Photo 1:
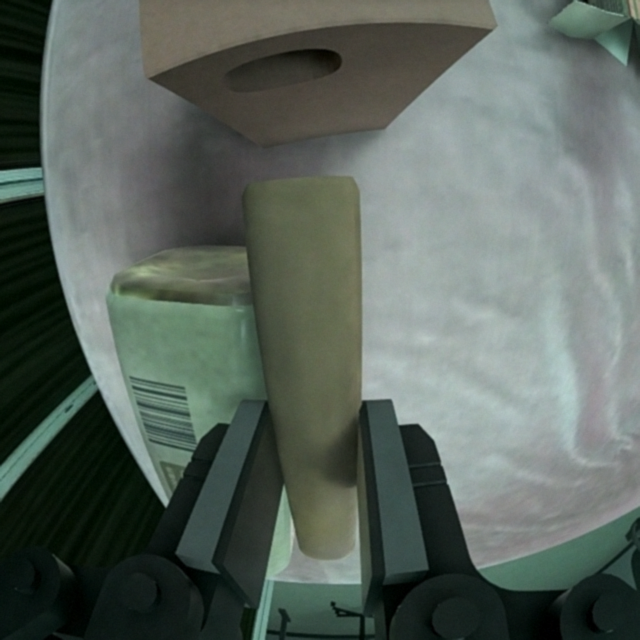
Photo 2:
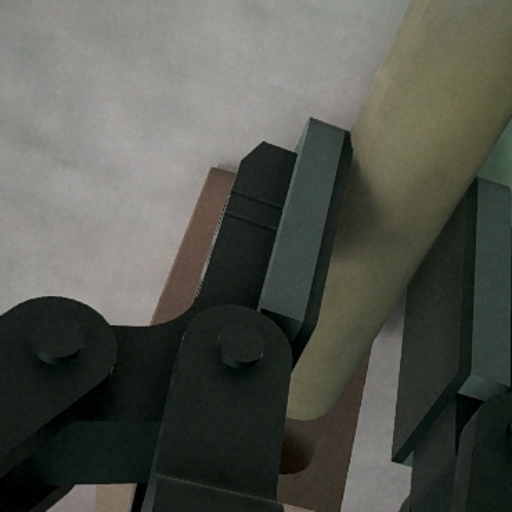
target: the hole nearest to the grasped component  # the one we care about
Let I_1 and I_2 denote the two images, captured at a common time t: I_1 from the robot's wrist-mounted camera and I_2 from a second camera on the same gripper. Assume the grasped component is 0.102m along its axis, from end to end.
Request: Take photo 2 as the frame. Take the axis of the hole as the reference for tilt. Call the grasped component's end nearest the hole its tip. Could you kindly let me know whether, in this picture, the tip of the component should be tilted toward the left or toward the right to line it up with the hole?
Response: The tip should be tilted toward the right.

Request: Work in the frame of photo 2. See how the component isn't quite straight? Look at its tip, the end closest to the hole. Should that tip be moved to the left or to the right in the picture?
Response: Right

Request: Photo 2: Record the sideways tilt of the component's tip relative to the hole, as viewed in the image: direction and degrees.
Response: Left, 7°
